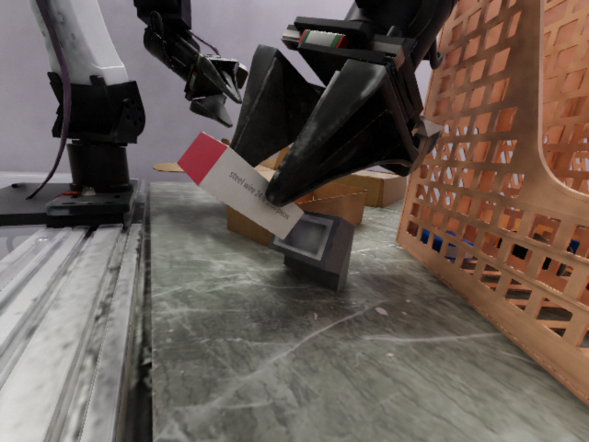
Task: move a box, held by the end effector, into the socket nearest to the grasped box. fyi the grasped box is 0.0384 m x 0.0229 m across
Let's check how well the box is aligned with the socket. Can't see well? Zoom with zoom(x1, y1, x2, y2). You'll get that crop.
zoom(150, 60, 370, 280)
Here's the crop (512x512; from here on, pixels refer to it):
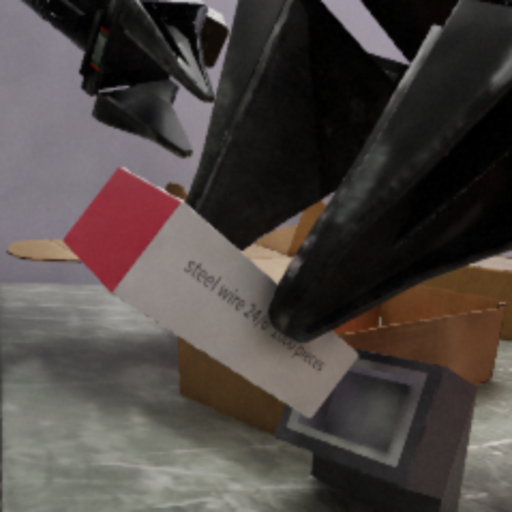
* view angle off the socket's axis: 40°
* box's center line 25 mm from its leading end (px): [245, 319]
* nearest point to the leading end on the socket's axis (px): [310, 384]
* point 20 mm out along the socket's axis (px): [311, 385]
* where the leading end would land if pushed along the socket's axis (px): [339, 378]
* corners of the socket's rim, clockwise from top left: [320, 357], [413, 378], [387, 454], [297, 423]
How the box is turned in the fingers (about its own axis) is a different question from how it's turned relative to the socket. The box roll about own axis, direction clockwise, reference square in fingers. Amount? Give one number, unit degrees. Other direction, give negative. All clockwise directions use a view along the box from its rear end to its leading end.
-1
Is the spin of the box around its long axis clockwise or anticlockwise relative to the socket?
clockwise
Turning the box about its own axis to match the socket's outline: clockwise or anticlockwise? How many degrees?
anticlockwise, 17°
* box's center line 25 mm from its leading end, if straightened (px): [239, 330]
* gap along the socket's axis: 20.6 mm
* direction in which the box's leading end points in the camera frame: [0.54, 0.42, 0.73]
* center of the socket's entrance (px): [351, 402]
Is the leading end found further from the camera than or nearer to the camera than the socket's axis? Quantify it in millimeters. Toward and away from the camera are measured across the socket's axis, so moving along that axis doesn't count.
further, 9.0 mm
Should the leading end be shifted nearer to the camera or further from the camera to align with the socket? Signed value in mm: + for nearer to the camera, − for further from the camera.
+9.0
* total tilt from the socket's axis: 8°
